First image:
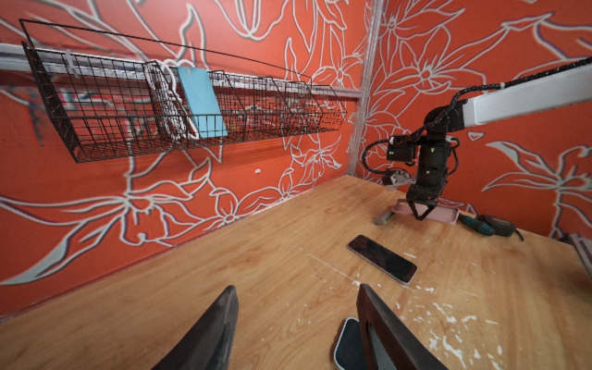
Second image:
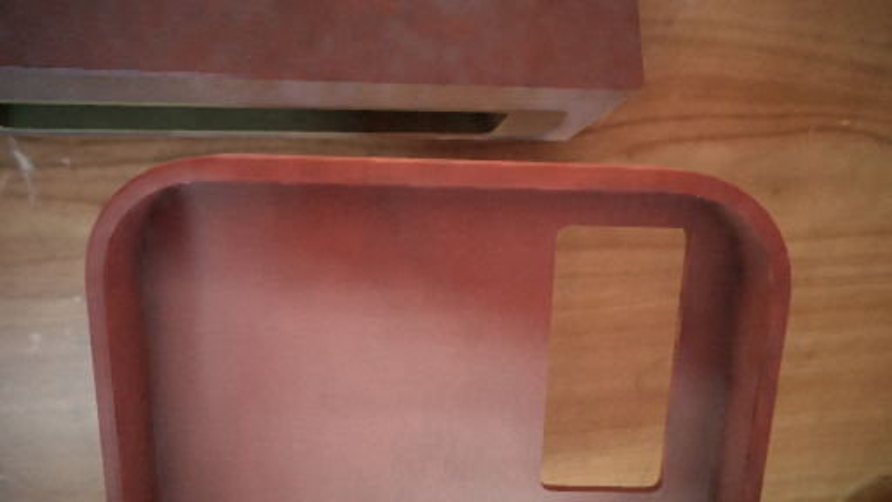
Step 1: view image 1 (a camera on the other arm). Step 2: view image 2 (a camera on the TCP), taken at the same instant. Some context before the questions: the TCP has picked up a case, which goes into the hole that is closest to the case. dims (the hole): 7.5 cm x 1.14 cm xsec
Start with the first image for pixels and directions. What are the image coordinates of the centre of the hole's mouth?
x=390, y=215

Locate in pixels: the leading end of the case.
x=394, y=204

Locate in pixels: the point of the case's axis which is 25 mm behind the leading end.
x=403, y=206

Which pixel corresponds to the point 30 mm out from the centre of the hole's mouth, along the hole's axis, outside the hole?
x=400, y=215

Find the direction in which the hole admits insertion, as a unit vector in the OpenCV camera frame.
[-0.61, 0.17, 0.77]

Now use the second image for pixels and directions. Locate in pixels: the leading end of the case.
x=444, y=160

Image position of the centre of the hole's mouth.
x=261, y=120

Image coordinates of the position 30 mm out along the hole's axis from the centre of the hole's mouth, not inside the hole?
x=265, y=320

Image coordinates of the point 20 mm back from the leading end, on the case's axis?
x=439, y=336

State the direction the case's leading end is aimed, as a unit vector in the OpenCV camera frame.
[0.03, -0.98, -0.21]

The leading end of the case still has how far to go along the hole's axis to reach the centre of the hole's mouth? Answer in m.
0.013 m

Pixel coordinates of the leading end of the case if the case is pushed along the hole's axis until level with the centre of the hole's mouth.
x=438, y=41

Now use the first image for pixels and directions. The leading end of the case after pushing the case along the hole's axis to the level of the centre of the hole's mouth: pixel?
x=390, y=205

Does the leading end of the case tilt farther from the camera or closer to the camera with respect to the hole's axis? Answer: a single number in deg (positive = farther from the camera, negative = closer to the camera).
-5

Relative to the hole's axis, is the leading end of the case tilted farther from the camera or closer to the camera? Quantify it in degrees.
5 deg closer

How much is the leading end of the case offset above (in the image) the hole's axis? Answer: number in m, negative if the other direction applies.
0.035

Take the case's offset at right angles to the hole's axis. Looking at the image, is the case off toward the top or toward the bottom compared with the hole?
It's off toward the top of the image.

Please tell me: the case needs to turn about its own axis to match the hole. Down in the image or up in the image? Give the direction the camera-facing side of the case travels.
Up

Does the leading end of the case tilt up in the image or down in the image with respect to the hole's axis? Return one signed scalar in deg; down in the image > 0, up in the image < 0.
-17

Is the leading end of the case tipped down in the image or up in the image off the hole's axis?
Up

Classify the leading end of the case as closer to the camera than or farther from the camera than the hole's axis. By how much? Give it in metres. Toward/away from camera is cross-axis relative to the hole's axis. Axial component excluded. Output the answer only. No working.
0.011 m farther
